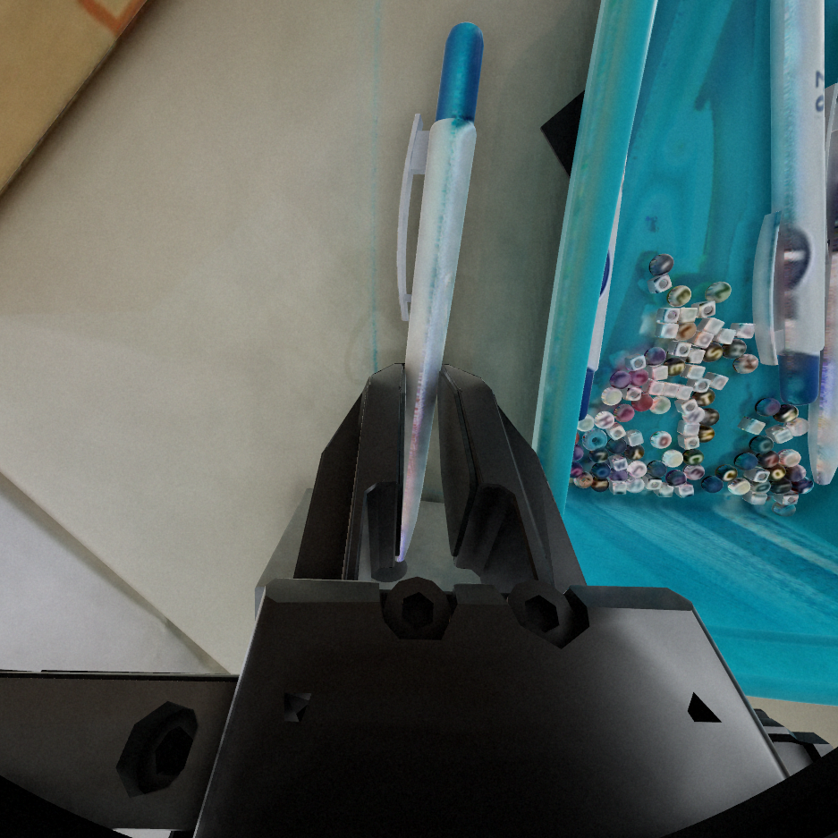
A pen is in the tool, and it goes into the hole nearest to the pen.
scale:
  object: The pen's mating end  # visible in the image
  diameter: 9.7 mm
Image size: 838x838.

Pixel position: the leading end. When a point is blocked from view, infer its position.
(398, 559)

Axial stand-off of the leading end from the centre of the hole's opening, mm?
0.0 mm

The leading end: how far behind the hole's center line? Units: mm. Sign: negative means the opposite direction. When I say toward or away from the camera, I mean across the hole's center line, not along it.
3.8

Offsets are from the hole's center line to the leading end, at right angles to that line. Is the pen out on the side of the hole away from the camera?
Yes

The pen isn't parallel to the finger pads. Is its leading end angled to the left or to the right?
left

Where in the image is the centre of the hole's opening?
(385, 565)

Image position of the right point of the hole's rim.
(407, 568)

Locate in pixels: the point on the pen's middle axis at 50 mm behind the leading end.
(415, 422)

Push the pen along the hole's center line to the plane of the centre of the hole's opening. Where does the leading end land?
(398, 559)

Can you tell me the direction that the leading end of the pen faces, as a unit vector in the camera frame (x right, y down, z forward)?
[-0.10, 0.95, 0.30]

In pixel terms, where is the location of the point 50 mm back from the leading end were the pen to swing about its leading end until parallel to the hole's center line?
(418, 423)

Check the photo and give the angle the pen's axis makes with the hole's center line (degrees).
1°
